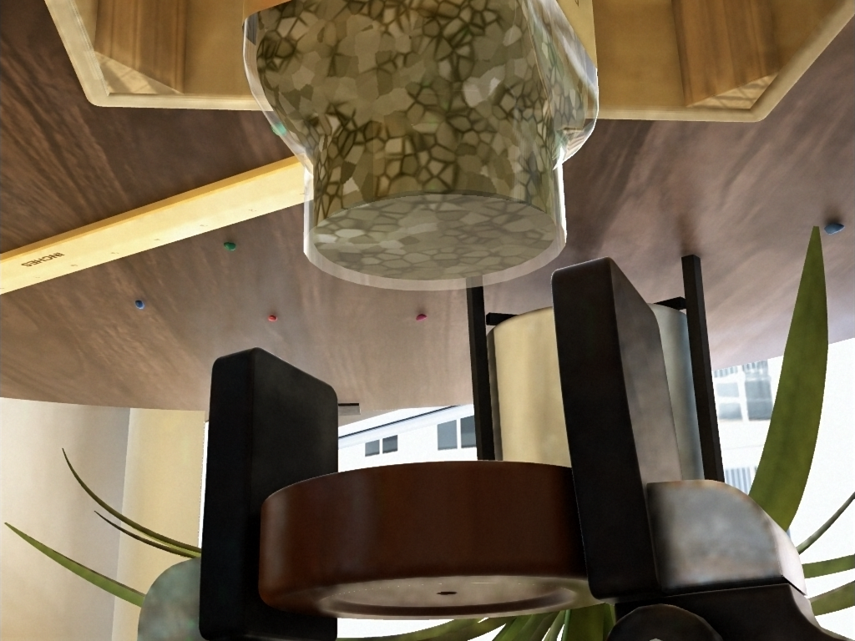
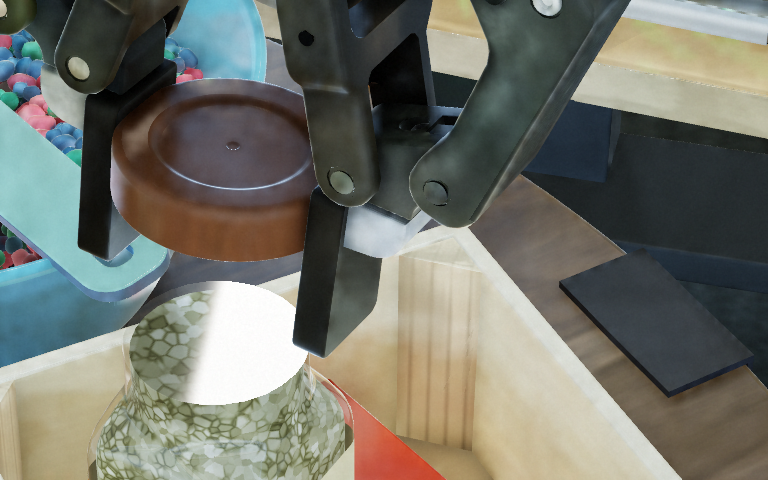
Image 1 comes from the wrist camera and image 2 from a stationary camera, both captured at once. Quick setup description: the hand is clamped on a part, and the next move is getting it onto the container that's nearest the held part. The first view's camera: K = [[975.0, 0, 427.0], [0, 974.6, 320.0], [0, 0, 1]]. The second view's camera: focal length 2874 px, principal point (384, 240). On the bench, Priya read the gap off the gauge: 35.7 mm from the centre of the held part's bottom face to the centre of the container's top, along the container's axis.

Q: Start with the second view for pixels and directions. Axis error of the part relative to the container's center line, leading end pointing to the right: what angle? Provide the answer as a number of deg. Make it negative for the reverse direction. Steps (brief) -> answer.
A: Leading end at (229, 192)
10 mm back along its center line: (233, 148)
If it were straight, that would be at (228, 150)
The difference has a component of 4.5 px to the right
At about 5.37 px/mm, that's 4.5 / 5.37 = 0.8 mm
Its rear end leans asin(0.8 / 10) = 5° that way, so its leading end points to the left
So: -5
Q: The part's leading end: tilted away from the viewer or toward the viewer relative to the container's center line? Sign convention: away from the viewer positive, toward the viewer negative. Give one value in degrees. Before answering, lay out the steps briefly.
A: If it were straight, the part would be seen about 51° from end-on
It's seen about 54° from end-on
Its rear end leans 54 - 51 = 3° away from the viewer, so its leading end points toward the viewer
So: -3
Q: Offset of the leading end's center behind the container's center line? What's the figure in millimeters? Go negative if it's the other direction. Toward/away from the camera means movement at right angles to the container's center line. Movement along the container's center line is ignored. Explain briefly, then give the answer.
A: The second view: leading end at (229, 192), container at (216, 340)
The first view: leading end at (444, 504), container at (434, 249)
Let g be the gap along the axis, d the offset away from the second view's camera, and s the offset to the right in the second view
s ≈ 3.6 mm
In the second view it looks 27.9 mm out along the axis: 0.75 g + 0.67 d = 27.9
In the first view it looks 31.8 mm out along the axis: 0.93 g - 0.19 d - 0.31 s = 31.8
Solving: g = 35.7 mm, d = 1.6 mm
So: 1.6
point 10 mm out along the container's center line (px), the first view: (436, 317)
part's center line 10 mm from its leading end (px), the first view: (446, 586)
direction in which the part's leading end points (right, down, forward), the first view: [-0.02, -0.92, 0.39]
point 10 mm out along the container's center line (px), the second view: (214, 302)
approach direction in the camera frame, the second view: [-0.01, 0.77, 0.64]
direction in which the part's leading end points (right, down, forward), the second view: [-0.09, 0.80, 0.59]
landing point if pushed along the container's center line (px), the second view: (233, 333)
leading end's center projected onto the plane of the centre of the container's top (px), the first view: (435, 238)
